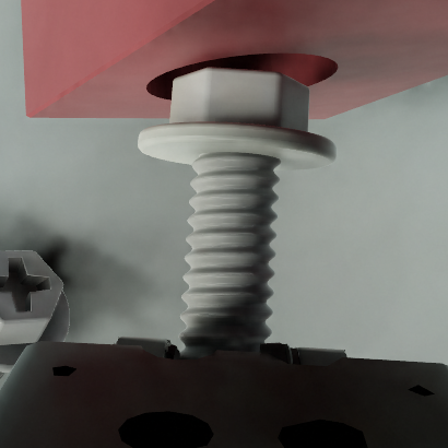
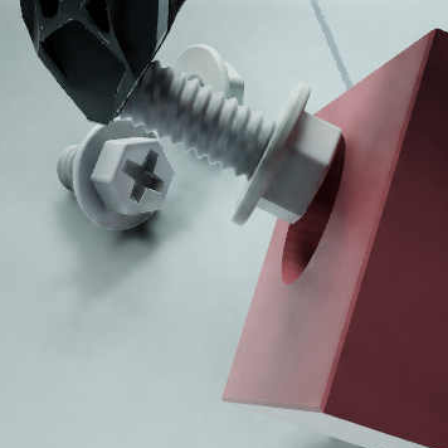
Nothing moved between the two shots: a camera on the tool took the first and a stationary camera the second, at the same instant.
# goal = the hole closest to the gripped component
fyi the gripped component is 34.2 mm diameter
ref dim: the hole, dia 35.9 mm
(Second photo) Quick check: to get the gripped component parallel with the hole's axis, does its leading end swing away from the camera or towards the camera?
Away
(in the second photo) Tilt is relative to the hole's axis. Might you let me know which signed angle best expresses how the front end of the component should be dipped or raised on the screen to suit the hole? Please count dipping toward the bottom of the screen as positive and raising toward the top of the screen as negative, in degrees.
-7°
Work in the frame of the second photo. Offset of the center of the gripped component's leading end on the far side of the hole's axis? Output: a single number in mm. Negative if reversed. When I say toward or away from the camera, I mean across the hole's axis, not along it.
-6.1
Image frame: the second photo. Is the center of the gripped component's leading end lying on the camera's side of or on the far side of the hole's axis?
Camera's side
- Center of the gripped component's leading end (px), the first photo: (241, 79)
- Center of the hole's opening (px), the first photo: (242, 79)
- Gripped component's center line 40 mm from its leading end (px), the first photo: (226, 317)
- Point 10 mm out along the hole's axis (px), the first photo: (248, 132)
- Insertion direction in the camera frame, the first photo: [-0.11, -0.95, 0.28]
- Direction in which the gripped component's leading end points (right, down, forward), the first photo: [0.06, -0.96, 0.27]
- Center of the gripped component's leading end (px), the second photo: (319, 179)
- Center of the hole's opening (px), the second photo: (312, 208)
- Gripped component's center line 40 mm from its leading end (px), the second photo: (155, 97)
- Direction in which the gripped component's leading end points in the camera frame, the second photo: [0.90, 0.44, 0.04]
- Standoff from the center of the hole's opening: 2.1 mm
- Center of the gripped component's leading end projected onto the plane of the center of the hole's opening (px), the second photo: (328, 182)
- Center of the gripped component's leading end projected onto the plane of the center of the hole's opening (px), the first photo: (240, 68)
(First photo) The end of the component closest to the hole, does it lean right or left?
It leans right.
